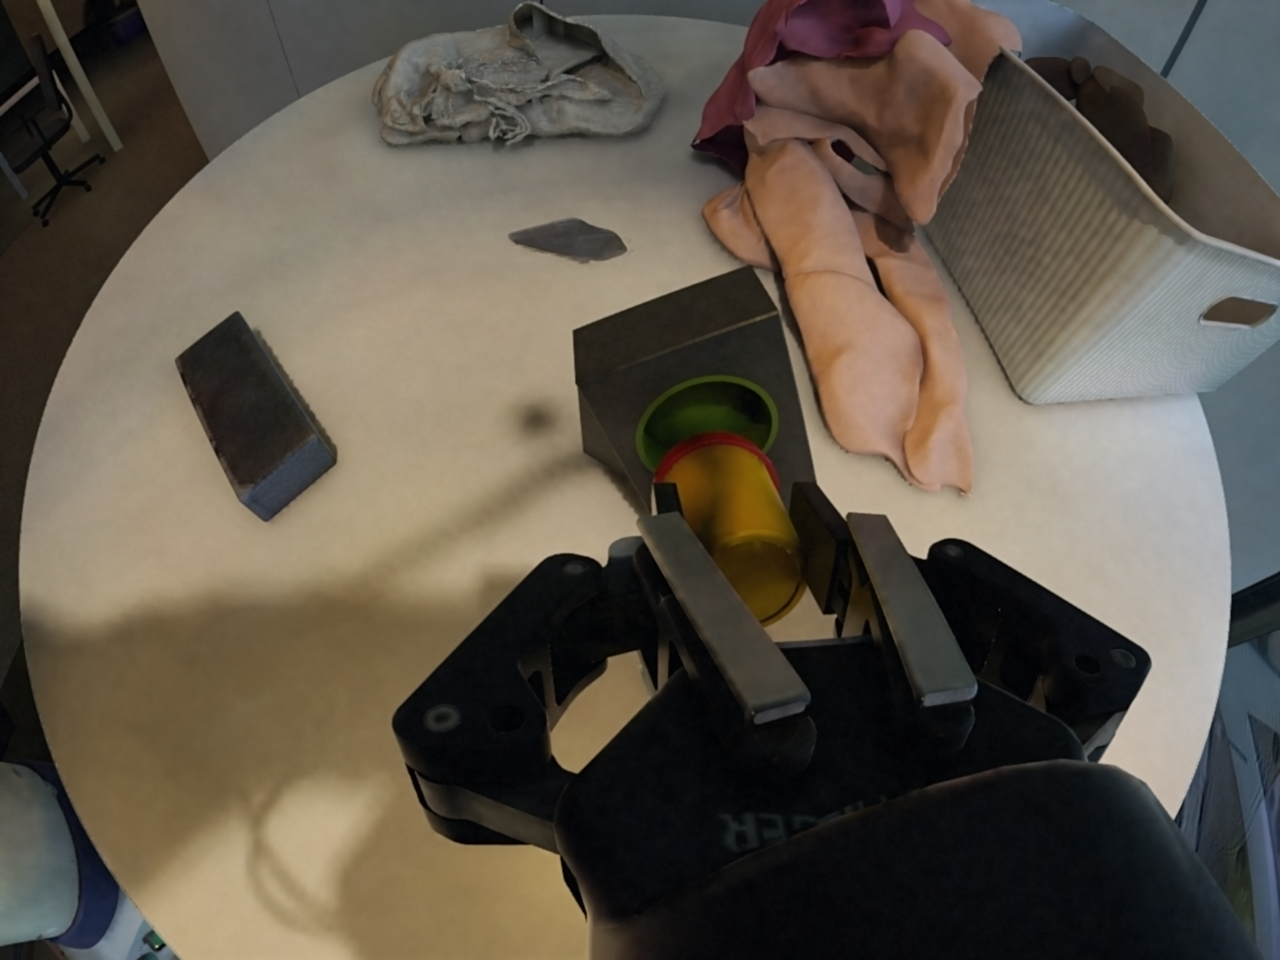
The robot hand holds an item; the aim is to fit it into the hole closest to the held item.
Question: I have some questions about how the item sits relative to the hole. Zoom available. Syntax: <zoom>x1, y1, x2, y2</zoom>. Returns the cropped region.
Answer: <zoom>420, 340, 890, 810</zoom>
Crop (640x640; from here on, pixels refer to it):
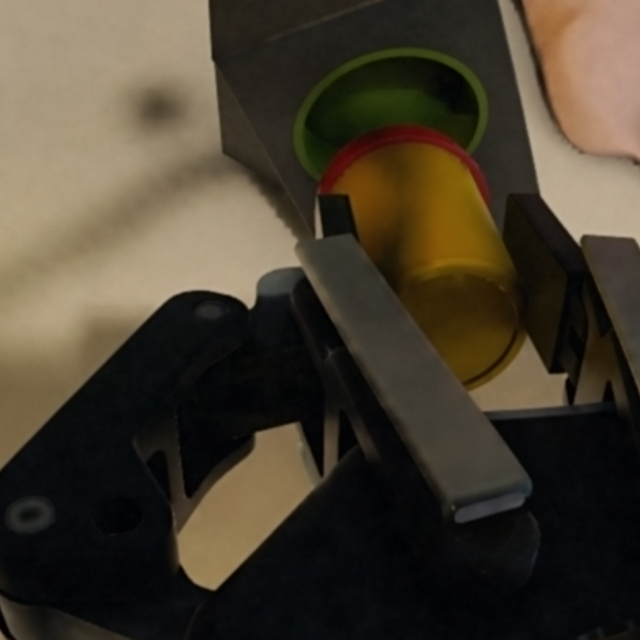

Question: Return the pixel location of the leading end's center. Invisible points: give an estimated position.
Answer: (397, 197)

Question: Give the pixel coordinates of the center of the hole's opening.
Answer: (392, 128)

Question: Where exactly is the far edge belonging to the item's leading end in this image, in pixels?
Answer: (416, 261)

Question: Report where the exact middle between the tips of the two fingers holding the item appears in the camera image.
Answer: (428, 234)

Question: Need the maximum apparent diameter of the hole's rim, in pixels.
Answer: 180 px

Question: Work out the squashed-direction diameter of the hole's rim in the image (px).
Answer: 131 px

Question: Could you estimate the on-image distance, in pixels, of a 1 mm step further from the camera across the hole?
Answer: 2.9

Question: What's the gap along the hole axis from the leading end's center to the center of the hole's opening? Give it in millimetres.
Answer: 8.4 mm

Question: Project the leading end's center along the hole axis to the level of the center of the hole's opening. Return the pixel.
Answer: (390, 174)

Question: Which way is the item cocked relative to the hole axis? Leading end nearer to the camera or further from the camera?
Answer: further

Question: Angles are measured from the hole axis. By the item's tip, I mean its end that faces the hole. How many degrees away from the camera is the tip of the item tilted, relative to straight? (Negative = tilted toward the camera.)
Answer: 17°

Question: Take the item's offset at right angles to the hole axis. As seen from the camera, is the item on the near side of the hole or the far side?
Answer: far

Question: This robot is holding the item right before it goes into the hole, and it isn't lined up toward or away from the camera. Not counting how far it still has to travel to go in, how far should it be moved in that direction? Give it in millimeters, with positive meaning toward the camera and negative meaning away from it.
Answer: +15.9 mm

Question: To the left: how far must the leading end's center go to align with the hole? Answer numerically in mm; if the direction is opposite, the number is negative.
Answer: -3.7
